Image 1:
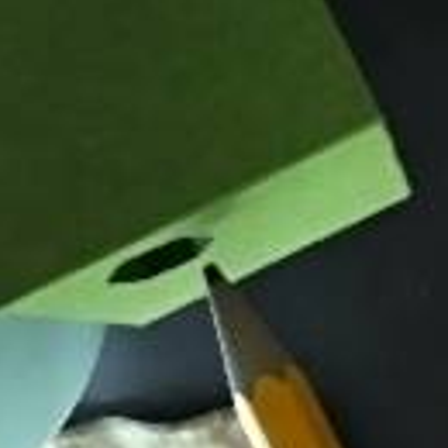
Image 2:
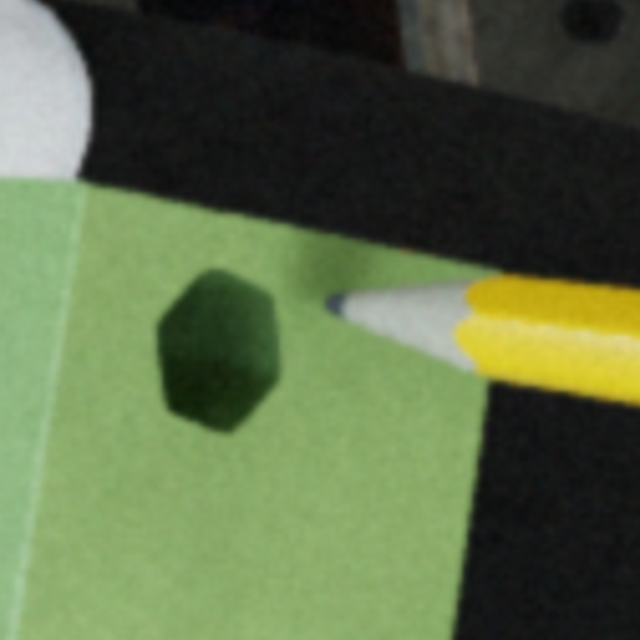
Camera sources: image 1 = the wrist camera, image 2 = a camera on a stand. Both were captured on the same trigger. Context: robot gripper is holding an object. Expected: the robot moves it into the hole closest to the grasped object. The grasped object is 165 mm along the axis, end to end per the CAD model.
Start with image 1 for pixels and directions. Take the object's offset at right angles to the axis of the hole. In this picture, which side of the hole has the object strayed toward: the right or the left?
It has strayed toward the right.
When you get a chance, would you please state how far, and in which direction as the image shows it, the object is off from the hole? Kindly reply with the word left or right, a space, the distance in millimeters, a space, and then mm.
right 4.7 mm
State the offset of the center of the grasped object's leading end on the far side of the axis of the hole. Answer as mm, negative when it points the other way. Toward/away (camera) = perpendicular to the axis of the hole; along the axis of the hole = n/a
-6.9
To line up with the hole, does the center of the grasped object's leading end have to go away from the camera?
Yes
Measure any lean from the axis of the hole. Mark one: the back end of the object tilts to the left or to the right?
right
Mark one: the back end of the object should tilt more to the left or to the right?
left
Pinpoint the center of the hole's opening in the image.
(161, 260)
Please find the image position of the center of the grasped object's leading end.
(207, 265)
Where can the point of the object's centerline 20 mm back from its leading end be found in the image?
(291, 434)
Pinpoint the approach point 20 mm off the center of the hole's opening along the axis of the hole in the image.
(222, 423)
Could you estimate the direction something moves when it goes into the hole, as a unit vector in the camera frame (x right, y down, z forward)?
[-0.41, -0.85, 0.34]
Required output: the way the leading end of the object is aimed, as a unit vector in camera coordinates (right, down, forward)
[-0.48, -0.81, 0.34]
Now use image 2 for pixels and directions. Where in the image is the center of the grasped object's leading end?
(328, 303)
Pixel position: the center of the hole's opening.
(220, 350)
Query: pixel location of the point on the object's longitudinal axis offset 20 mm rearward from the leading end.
(566, 337)
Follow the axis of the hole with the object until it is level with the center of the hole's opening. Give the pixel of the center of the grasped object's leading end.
(288, 297)
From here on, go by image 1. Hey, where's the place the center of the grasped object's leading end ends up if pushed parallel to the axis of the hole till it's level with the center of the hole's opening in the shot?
(194, 230)
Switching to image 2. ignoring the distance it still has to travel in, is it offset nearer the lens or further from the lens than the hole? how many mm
further from the lens, 6.4 mm
